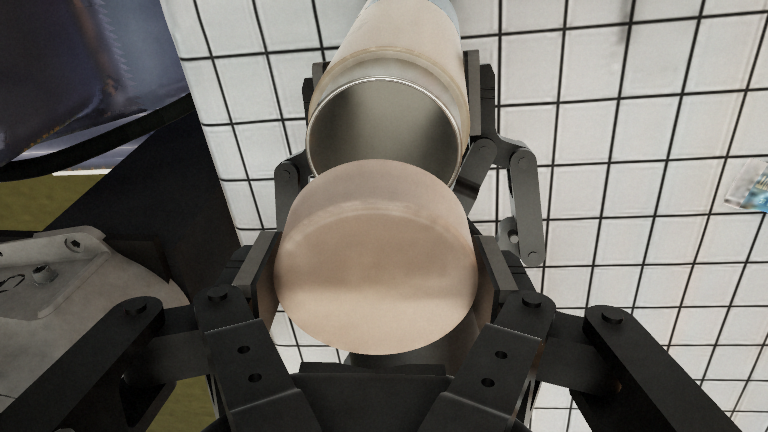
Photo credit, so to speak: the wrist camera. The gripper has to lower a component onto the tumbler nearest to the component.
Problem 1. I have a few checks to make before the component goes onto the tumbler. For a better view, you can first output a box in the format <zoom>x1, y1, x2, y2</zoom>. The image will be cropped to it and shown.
<zoom>160, 22, 570, 432</zoom>
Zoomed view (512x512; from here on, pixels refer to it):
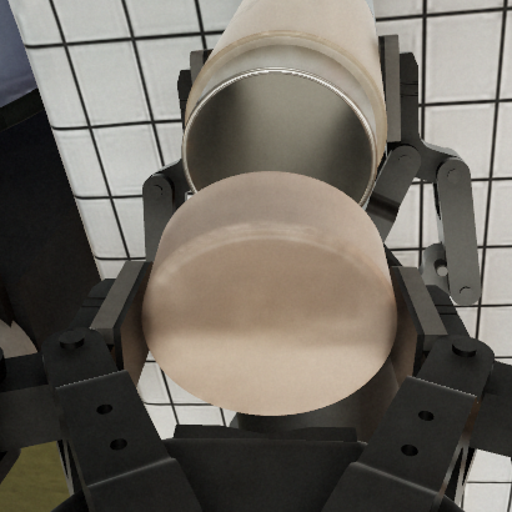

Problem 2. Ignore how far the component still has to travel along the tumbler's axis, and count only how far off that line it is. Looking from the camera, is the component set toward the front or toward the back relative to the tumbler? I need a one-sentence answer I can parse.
It is set toward the back.

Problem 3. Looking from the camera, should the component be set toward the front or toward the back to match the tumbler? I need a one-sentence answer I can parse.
It should be set toward the front.

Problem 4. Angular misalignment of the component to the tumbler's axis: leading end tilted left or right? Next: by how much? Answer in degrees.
5° left

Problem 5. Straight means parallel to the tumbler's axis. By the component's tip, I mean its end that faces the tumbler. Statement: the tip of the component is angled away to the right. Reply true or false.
false
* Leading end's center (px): (271, 270)
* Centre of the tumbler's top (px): (278, 164)
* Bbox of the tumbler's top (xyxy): [181, 66, 378, 246]
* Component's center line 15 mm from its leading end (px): (270, 305)
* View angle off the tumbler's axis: 27°
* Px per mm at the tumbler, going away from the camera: 3.1
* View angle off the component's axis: 37°

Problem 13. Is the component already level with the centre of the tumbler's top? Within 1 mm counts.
No
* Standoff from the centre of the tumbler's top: 19 mm
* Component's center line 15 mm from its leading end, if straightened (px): (265, 304)
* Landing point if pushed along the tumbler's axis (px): (277, 233)
